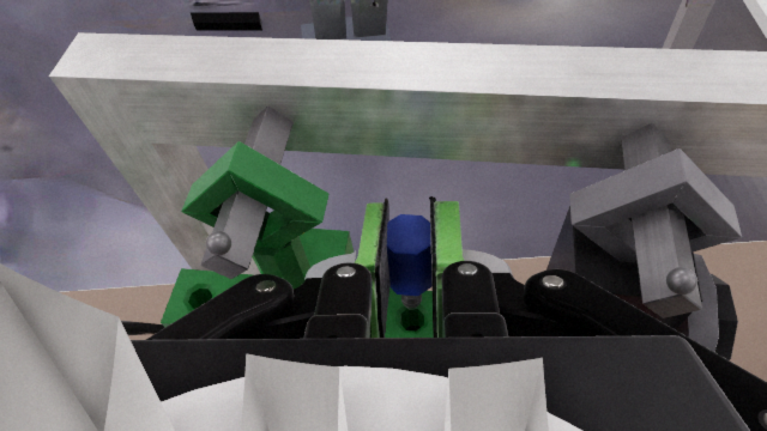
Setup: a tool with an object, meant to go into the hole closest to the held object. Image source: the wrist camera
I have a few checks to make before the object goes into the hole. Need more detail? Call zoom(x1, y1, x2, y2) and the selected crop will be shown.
zoom(360, 240, 500, 380)
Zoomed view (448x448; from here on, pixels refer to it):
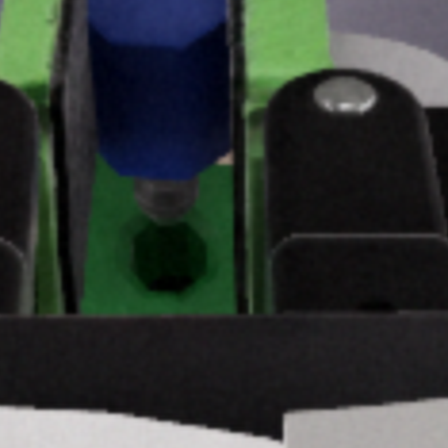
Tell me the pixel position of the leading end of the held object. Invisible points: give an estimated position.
(167, 212)
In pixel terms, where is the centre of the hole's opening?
(168, 250)
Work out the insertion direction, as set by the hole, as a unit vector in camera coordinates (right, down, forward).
[0.07, 0.56, 0.82]
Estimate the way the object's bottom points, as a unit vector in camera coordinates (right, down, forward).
[0.06, 0.68, 0.73]
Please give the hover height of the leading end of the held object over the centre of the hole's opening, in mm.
16.4 mm
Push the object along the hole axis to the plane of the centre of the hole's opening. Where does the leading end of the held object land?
(171, 273)
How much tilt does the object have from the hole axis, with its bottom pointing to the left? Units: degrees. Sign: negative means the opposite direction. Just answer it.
+1
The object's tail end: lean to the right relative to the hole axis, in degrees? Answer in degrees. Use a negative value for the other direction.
+1
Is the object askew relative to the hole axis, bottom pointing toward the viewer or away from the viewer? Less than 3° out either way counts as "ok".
toward
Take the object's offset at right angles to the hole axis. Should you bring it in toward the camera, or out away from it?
Out away from it
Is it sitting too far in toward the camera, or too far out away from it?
Too far in toward the camera
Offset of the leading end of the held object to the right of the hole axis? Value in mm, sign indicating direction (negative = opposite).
+0.2
